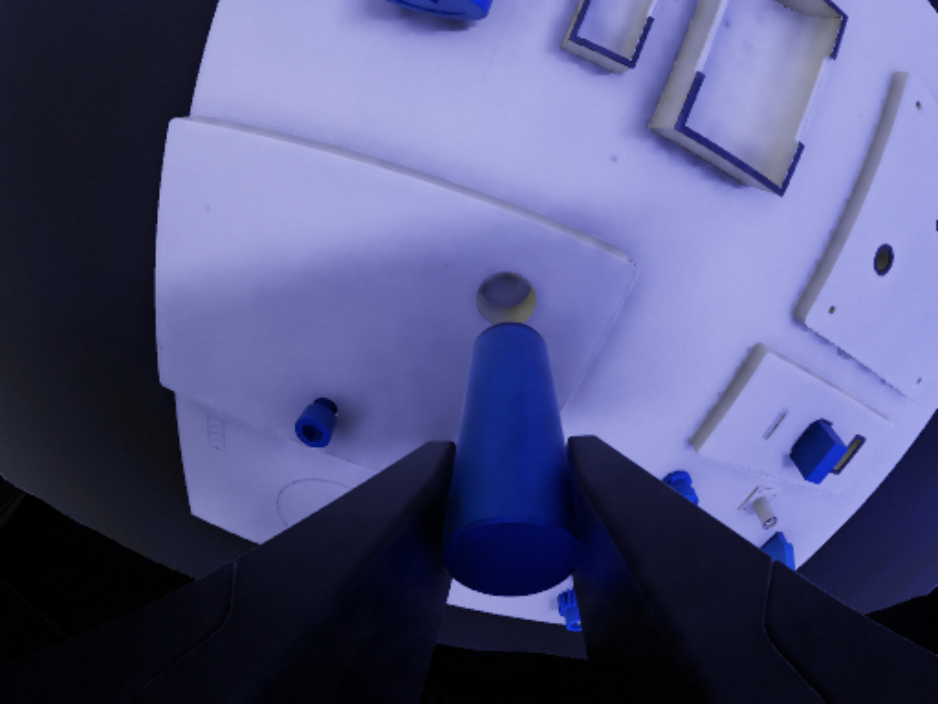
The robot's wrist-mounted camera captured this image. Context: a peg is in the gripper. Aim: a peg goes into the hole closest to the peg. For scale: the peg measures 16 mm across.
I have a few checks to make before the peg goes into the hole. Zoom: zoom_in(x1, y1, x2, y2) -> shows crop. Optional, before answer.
zoom_in(270, 90, 760, 580)
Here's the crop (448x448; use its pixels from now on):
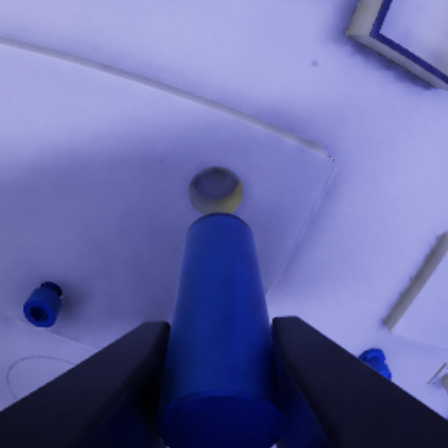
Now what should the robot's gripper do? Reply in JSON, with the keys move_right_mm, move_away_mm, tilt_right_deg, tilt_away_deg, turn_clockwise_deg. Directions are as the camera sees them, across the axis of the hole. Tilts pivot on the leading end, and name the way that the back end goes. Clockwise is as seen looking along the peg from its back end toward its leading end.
{"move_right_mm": -0.4, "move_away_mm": 2.5, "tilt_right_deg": 0, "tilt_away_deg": 2, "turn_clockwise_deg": 0}
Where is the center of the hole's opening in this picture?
(215, 193)
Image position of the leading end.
(219, 244)
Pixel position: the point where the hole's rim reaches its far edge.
(216, 217)
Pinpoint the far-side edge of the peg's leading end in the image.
(220, 274)
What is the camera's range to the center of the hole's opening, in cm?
12.4 cm
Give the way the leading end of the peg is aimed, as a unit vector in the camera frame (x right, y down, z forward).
[0.07, -0.46, 0.89]
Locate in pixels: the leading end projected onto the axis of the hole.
(217, 254)
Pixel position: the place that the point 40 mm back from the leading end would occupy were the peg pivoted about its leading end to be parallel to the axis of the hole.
(222, 382)
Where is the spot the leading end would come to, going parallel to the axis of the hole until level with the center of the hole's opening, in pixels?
(217, 185)
